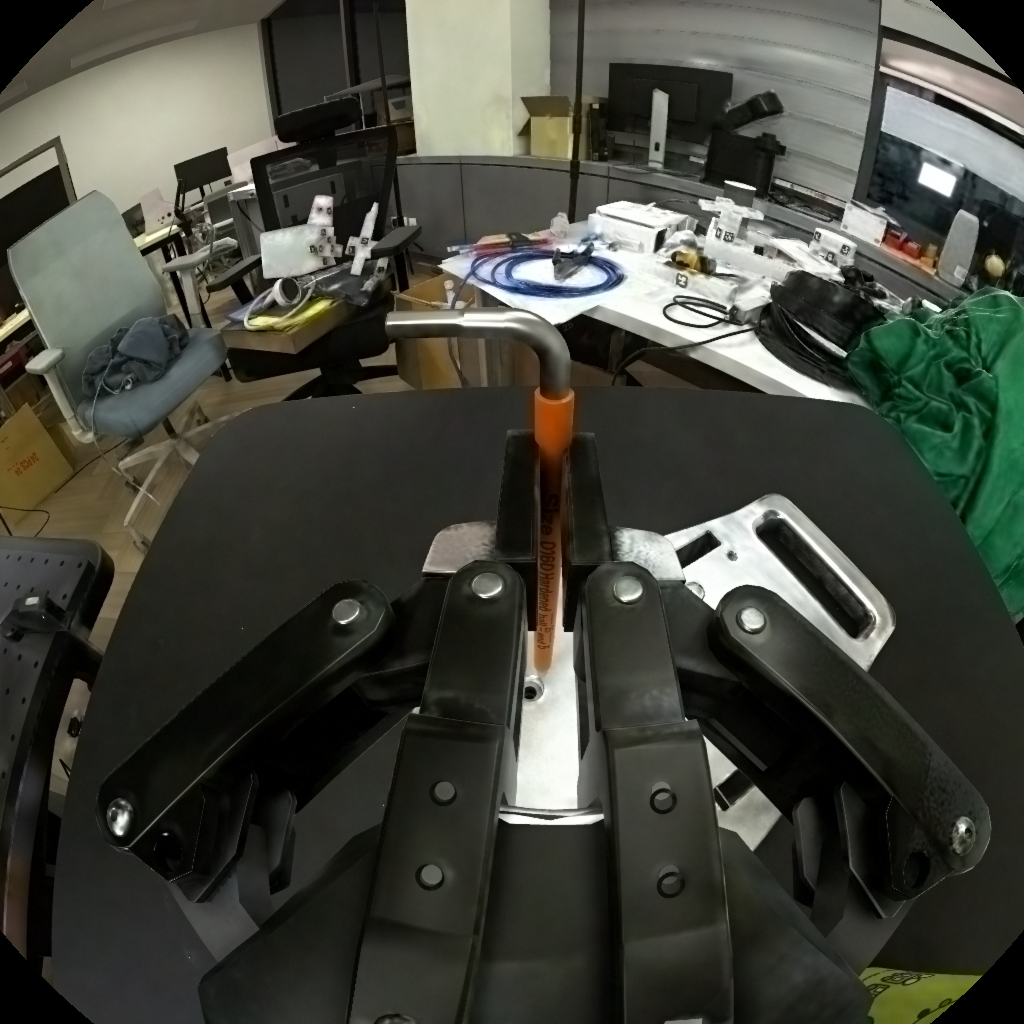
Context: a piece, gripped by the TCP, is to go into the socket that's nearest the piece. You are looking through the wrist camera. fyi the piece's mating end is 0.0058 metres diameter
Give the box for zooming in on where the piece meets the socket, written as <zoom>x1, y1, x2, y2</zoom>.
<zoom>500, 650, 600, 750</zoom>
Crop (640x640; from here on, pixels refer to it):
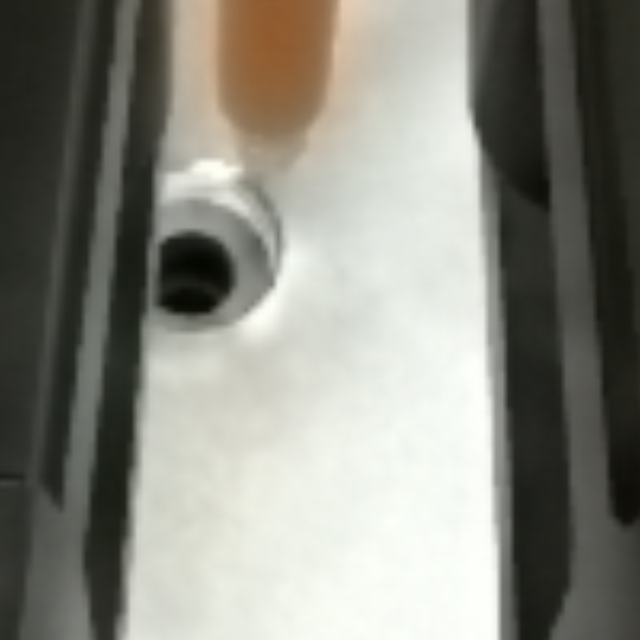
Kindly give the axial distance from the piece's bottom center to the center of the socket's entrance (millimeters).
8.6 mm
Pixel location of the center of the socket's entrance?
[192, 245]
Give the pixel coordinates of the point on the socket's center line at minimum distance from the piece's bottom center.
[193, 205]
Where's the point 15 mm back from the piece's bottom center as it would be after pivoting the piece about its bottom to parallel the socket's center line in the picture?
[276, 66]
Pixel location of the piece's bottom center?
[267, 148]
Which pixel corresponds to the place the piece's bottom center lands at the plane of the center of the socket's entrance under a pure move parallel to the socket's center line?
[263, 190]
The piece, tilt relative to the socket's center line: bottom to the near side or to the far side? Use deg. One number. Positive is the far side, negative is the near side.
-1
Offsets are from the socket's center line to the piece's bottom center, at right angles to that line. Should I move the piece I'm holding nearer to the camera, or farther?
I should move it nearer.
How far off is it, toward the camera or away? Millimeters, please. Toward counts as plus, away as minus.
-4.6 mm
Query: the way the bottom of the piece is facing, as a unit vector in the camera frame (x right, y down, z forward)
[0.04, 0.66, 0.75]
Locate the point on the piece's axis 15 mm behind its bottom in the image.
[272, 64]
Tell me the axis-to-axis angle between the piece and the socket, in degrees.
1°
